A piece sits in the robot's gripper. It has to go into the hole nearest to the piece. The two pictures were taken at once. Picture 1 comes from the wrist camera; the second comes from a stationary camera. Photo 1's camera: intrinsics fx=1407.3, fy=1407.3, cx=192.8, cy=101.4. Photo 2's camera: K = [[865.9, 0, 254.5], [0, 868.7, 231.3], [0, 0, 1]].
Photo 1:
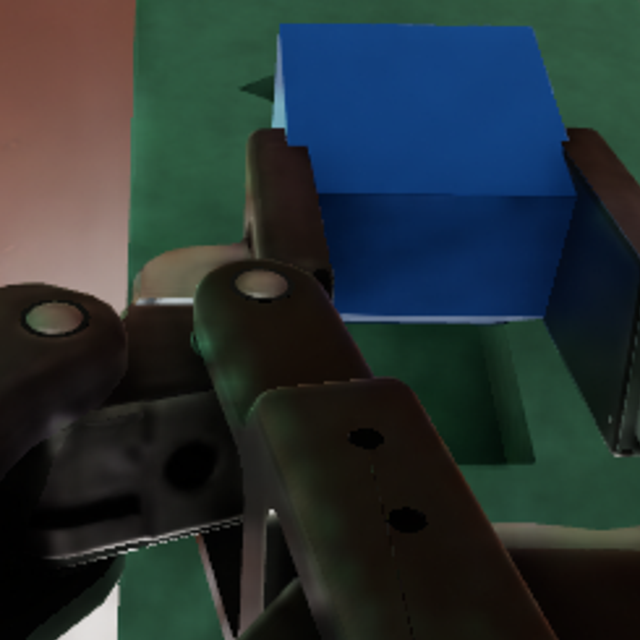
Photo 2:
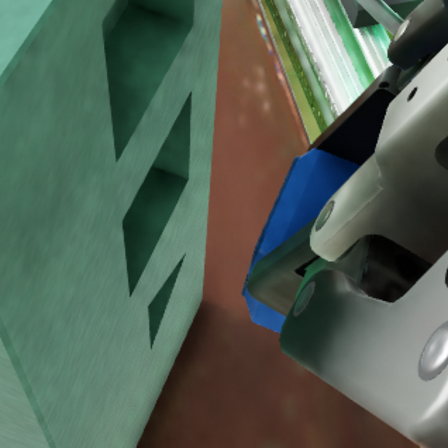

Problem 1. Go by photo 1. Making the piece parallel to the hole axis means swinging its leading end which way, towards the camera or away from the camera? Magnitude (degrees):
away, 3°
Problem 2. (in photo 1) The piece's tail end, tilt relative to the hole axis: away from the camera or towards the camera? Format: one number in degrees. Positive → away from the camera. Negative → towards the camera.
3
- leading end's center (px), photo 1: [399, 248]
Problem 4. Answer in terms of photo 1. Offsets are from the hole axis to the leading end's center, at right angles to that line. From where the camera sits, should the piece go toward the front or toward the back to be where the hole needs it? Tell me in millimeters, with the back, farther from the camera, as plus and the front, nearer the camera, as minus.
+3.8 mm
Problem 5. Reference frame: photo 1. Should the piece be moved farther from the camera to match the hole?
Yes
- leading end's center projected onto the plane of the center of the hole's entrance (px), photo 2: [160, 187]
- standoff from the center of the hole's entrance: 26.3 mm
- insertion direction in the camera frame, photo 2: [-0.93, -0.34, 0.10]
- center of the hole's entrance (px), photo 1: [381, 354]
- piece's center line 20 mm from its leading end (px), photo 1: [417, 127]
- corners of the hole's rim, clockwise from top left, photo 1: [246, 258], [489, 256], [536, 464], [258, 467]
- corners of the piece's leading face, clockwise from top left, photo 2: [299, 146], [278, 210], [238, 302], [254, 246]
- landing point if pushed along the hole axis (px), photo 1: [380, 376]
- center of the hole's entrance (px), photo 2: [159, 197]
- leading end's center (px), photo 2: [267, 226]
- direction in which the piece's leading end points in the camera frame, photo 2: [-0.92, -0.38, 0.06]
